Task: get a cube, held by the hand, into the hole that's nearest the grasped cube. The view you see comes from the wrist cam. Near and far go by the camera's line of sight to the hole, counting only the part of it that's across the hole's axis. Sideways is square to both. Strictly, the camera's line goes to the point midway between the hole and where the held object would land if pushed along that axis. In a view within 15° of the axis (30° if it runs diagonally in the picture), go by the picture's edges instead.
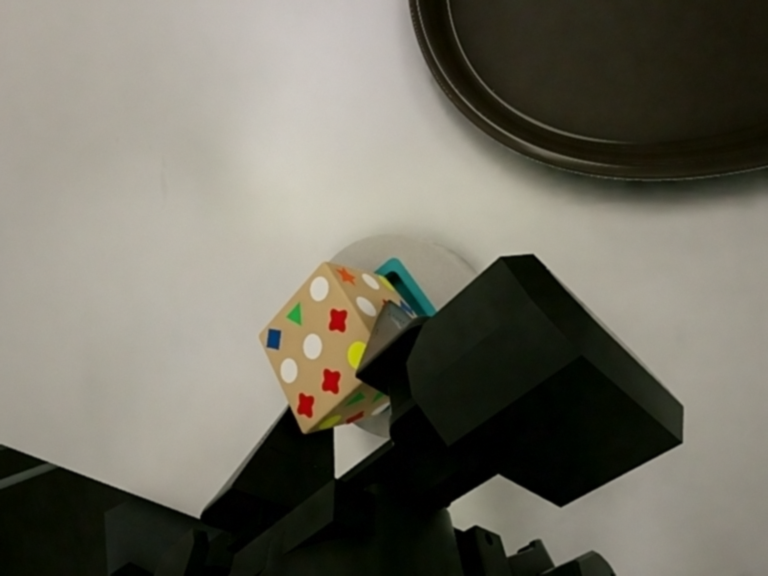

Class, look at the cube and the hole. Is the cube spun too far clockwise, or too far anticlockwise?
anticlockwise
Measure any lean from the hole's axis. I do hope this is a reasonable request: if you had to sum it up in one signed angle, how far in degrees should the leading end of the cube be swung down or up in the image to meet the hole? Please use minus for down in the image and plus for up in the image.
+9.9°
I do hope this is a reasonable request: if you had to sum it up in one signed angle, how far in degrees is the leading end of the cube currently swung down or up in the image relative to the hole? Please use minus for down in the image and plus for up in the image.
-9.9°
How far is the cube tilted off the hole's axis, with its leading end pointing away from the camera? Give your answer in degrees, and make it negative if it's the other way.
-3.3
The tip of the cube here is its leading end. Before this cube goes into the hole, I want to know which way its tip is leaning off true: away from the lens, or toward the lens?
Toward the lens
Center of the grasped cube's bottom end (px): (382, 344)
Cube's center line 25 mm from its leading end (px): (355, 345)
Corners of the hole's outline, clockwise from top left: (327, 325), (392, 266), (454, 351), (378, 405)
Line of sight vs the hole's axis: 28.2 degrees
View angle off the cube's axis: 33.5 degrees
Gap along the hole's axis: 7 mm
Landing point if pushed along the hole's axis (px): (387, 342)
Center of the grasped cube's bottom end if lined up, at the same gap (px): (380, 338)
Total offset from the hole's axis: 3 mm
